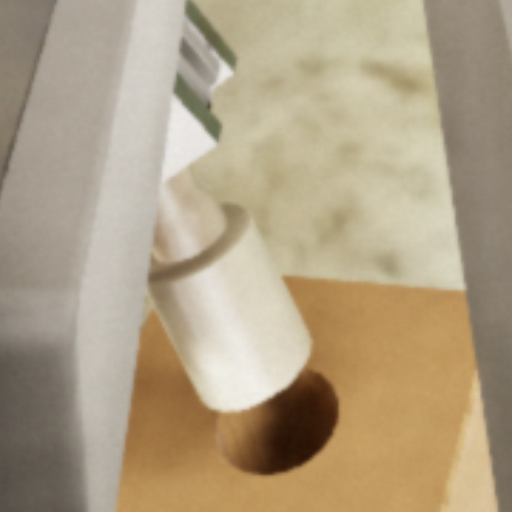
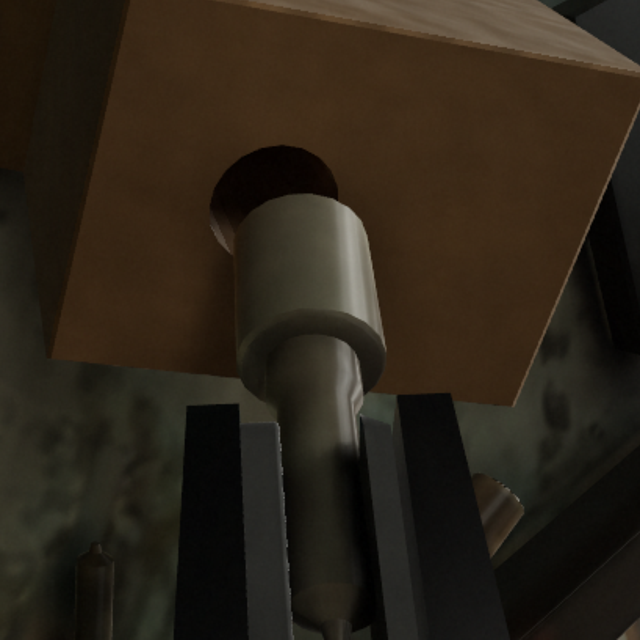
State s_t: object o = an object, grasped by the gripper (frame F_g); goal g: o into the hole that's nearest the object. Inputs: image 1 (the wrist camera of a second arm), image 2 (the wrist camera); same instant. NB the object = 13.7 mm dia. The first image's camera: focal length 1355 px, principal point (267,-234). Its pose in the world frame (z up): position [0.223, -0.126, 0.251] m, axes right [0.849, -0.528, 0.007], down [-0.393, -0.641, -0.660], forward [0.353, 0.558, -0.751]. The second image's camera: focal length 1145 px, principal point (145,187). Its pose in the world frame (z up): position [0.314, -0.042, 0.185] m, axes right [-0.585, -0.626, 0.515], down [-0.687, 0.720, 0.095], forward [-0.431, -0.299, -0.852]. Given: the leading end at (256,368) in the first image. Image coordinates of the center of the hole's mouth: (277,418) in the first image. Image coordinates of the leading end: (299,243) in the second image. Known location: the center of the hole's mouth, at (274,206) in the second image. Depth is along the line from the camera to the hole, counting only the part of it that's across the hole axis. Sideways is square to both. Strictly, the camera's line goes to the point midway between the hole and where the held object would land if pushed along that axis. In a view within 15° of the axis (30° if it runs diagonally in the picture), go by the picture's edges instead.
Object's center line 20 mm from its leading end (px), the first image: (181,218)
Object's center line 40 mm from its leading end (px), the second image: (332,585)
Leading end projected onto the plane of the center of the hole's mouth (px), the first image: (275,422)
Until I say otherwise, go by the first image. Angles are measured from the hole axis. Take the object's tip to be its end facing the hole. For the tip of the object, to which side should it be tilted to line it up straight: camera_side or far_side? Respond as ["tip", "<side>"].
["tip", "far_side"]
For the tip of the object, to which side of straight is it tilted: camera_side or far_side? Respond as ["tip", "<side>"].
["tip", "camera_side"]
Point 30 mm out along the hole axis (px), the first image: (207,220)
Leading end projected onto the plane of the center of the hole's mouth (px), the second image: (278,206)
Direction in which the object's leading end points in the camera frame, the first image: [0.41, 0.90, 0.16]
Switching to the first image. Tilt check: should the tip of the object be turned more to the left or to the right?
left
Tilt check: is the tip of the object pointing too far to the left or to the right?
right
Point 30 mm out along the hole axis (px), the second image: (359,360)
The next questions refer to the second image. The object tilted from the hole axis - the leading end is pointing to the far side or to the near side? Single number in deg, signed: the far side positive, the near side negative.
-5.5
